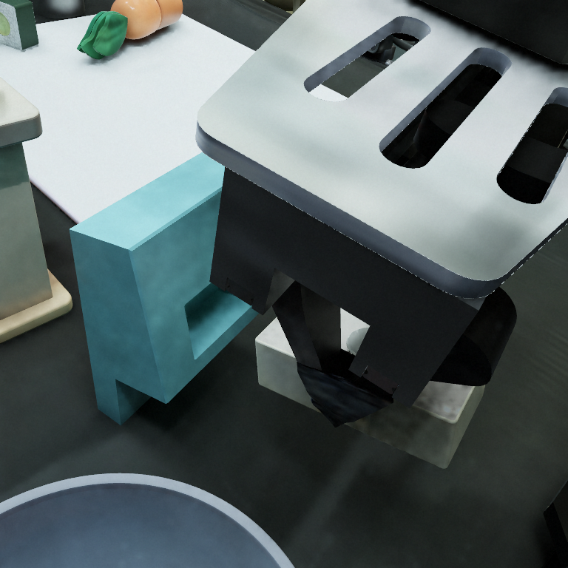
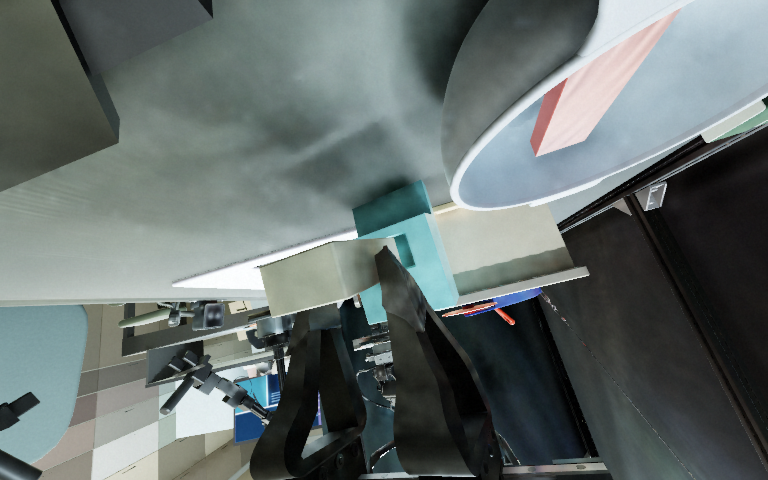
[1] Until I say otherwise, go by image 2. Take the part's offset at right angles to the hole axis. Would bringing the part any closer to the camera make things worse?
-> Yes

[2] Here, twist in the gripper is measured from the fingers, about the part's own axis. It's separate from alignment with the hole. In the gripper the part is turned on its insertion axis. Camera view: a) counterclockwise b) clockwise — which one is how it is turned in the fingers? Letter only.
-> b

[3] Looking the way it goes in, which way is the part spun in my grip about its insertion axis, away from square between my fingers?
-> Clockwise

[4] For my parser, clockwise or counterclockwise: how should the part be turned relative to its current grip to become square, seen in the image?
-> counterclockwise
